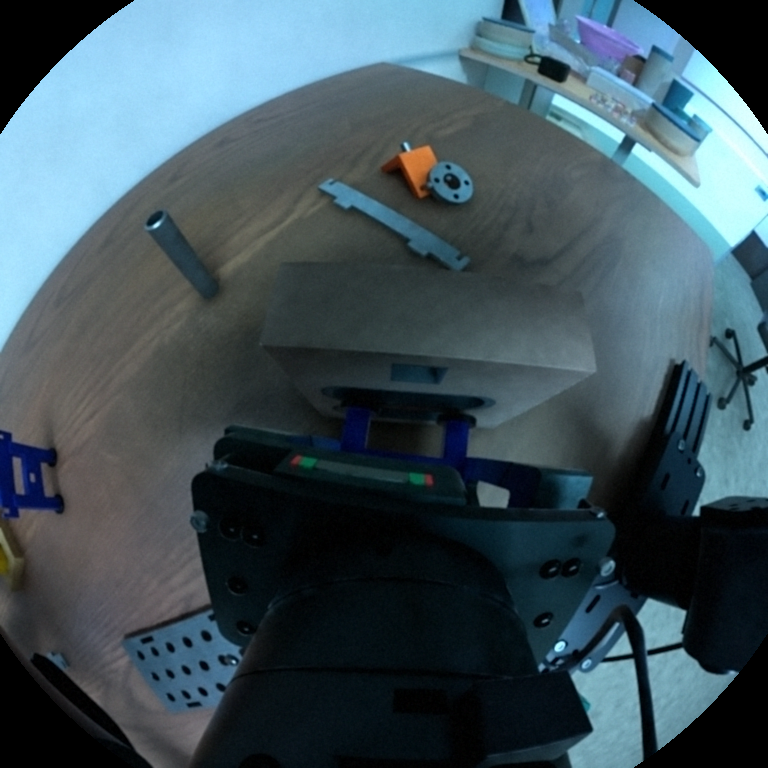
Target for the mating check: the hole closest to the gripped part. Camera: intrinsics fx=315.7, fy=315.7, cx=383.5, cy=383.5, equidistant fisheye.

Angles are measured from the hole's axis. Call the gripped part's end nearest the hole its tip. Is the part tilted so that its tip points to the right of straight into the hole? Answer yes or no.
yes

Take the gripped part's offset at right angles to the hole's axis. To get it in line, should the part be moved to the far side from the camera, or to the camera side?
To the camera side, 12 mm.
